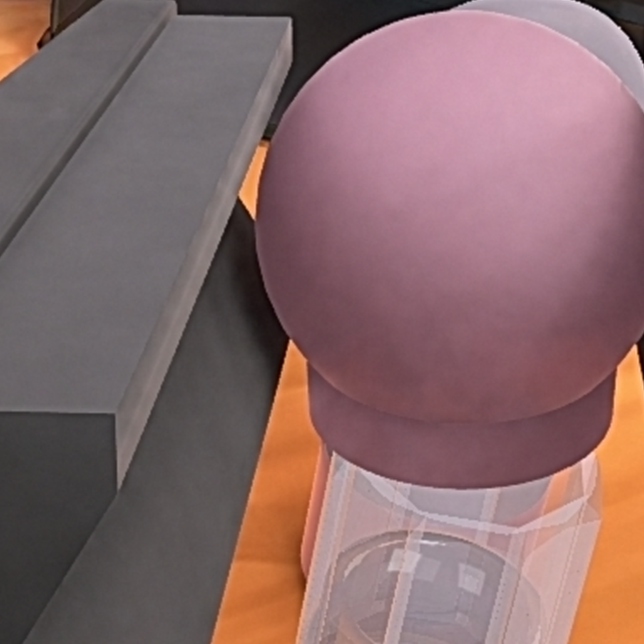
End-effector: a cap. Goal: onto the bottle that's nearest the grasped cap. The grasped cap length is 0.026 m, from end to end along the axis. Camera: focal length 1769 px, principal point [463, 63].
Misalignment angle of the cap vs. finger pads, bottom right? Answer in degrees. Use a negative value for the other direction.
0
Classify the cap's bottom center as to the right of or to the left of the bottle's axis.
Left
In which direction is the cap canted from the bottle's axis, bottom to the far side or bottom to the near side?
Near side
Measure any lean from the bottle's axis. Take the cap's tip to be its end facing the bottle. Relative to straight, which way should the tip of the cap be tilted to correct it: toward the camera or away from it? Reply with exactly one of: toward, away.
away
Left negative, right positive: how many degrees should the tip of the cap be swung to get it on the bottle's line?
-10°
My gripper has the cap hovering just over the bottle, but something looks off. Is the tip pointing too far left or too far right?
Too far right.
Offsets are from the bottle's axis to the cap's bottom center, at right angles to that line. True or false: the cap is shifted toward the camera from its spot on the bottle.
True
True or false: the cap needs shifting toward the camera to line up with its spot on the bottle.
False
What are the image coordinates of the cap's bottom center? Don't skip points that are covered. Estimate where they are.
[460, 406]
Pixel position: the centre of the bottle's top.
[471, 448]
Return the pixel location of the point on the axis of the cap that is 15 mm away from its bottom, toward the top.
[465, 189]
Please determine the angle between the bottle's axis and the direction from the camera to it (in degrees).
55
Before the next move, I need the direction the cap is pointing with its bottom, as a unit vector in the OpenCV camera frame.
[-0.02, 0.94, 0.34]
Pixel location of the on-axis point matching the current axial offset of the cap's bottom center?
[485, 387]
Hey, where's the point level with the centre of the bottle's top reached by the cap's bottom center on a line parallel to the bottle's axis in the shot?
[446, 467]
